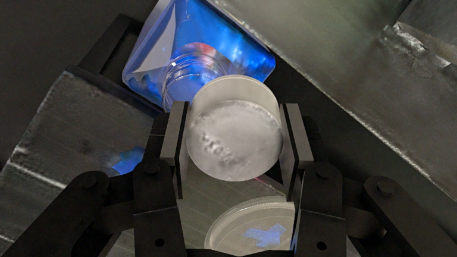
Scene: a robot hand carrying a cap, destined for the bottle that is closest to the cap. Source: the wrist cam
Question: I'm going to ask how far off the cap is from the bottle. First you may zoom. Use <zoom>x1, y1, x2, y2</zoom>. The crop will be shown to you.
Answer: <zoom>150, 0, 380, 230</zoom>
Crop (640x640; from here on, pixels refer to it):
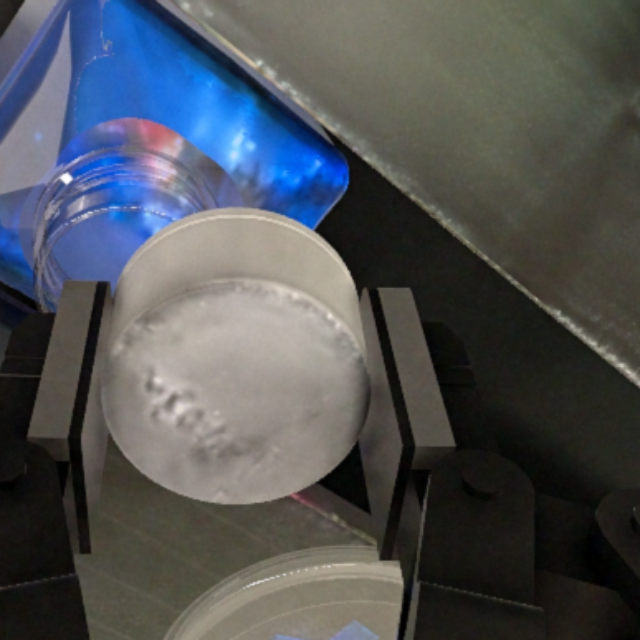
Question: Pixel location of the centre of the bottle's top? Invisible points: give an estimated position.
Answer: (128,290)
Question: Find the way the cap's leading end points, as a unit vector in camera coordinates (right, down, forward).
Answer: [0.01, -0.52, 0.86]
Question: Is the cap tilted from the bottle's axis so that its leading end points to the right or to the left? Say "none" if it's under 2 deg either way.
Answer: Right
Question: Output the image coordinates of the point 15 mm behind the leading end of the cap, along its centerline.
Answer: (235,371)
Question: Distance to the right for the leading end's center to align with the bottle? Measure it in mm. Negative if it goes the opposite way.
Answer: -17.3
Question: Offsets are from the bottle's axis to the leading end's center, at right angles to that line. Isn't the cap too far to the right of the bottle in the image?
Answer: Yes
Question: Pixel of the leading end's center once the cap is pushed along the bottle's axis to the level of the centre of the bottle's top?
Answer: (223,276)
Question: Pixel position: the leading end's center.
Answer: (234,323)
